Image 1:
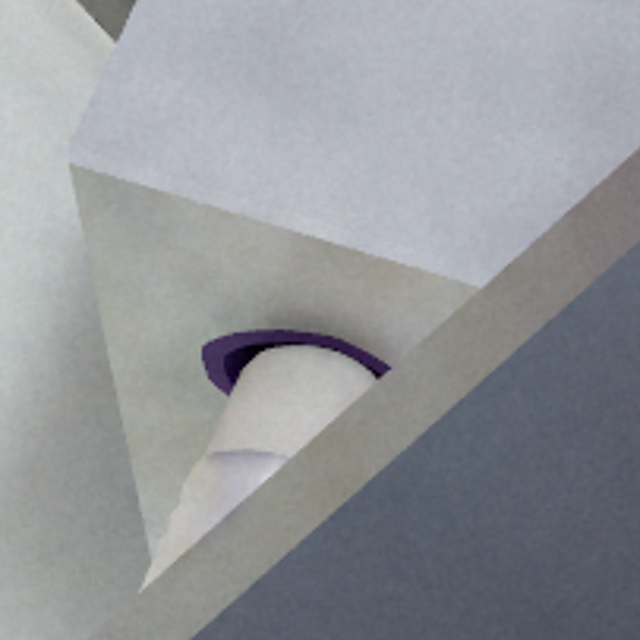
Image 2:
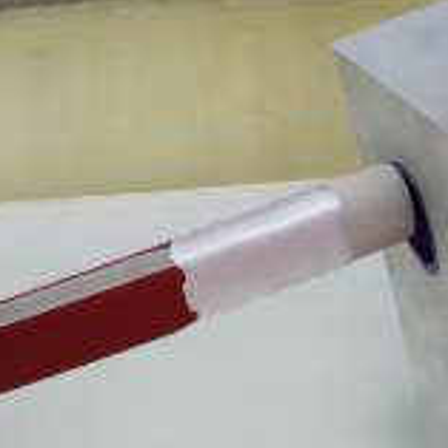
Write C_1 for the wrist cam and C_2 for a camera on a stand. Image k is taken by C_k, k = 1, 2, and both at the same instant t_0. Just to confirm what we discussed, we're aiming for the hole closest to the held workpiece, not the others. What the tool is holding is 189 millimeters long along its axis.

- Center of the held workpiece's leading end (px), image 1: x=326, y=381
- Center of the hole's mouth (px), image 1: x=320, y=396
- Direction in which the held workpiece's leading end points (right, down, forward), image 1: [0.37, -0.88, 0.29]
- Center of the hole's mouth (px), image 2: x=409, y=215
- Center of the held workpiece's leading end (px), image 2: x=401, y=195
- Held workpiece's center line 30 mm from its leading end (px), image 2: x=46, y=326
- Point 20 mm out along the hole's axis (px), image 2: x=184, y=306
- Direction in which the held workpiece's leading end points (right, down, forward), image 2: [0.93, -0.33, 0.17]
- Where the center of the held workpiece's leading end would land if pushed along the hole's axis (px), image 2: x=407, y=193
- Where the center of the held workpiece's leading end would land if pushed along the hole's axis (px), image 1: x=331, y=370
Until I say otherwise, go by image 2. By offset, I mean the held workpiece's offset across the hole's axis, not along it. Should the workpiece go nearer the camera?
No
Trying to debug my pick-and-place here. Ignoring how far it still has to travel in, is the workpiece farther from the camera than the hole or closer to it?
Closer
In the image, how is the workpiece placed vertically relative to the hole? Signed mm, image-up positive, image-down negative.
+1.8 mm
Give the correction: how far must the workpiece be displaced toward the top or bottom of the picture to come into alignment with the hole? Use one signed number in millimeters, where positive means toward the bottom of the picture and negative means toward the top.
+1.8 mm
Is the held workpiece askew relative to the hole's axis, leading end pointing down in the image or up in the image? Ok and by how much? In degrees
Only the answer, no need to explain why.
Down, 1°
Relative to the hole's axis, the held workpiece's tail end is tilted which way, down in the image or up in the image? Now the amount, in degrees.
Up, 1°
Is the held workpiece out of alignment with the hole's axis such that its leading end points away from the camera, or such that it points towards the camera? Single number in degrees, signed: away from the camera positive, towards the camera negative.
1
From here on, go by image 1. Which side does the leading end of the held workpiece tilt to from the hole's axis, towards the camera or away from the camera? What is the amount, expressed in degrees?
Away, 2°
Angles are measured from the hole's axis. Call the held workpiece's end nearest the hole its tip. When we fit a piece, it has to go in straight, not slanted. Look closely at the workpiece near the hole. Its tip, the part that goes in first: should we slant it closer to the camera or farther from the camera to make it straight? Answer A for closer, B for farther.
A
